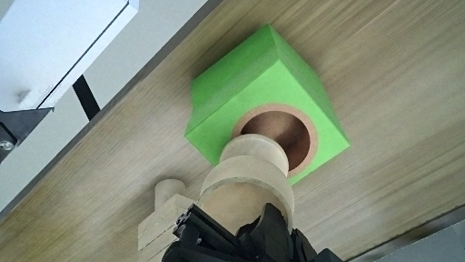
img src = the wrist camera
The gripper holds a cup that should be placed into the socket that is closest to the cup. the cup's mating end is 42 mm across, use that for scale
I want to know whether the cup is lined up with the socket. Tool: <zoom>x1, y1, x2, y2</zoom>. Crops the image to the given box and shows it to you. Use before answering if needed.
<zoom>170, 70, 350, 250</zoom>
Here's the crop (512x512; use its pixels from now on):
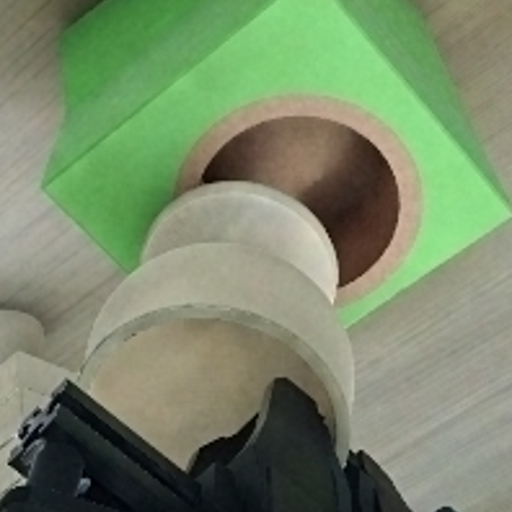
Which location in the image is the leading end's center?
(238, 271)
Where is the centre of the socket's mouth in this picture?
(296, 210)
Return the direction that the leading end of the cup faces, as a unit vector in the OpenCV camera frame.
[0.13, -0.38, 0.92]
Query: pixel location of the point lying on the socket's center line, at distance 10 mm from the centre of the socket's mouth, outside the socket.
(299, 232)
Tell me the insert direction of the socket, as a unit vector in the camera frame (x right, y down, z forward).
[0.04, -0.43, 0.90]
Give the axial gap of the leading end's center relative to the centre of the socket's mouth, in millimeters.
4
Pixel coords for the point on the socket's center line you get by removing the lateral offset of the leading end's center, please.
(298, 219)
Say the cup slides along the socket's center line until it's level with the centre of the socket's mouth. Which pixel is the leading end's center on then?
(238, 260)
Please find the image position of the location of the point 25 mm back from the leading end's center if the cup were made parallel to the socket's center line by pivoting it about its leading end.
(238, 337)
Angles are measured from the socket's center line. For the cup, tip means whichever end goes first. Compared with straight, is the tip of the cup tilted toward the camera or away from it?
The tip is tilted 3° away from the camera.
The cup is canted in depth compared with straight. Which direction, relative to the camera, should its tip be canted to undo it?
Toward the camera
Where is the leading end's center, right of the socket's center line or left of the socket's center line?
left
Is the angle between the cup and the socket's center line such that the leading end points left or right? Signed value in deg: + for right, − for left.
5
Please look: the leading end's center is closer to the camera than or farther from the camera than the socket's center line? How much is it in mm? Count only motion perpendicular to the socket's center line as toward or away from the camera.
12 mm farther
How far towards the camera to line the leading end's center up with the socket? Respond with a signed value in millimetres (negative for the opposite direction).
12
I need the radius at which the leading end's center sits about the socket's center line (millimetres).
17
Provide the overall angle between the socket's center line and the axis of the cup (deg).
6
